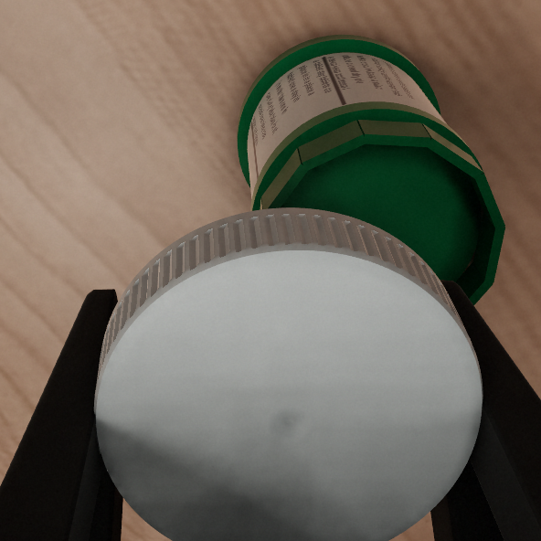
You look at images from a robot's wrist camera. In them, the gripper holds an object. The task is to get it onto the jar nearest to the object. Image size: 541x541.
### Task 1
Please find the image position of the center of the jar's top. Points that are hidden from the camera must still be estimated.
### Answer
[380, 250]

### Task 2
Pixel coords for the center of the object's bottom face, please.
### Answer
[282, 374]

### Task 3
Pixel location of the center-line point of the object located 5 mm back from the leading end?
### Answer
[286, 400]

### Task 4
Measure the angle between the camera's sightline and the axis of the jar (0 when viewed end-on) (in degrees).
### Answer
29

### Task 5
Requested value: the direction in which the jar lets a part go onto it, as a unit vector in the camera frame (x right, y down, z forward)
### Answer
[-0.02, -0.42, 0.91]

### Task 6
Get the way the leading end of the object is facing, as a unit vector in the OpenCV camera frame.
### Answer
[-0.04, -0.41, 0.91]

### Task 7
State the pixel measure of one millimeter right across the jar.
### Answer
7.1

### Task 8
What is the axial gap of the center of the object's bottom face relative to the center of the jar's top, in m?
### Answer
0.0281

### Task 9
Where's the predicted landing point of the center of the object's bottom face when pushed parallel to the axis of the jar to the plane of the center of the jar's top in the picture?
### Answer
[269, 259]

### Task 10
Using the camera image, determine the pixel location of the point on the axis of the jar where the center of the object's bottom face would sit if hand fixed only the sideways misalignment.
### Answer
[422, 362]

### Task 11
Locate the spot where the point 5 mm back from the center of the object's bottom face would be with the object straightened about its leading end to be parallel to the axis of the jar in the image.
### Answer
[285, 400]

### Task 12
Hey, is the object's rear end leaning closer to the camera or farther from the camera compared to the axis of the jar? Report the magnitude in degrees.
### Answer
0°

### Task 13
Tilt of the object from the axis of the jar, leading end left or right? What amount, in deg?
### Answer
1° left

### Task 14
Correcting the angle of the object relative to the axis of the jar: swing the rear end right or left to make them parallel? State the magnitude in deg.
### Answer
1° left

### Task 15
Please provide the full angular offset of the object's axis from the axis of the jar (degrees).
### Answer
1
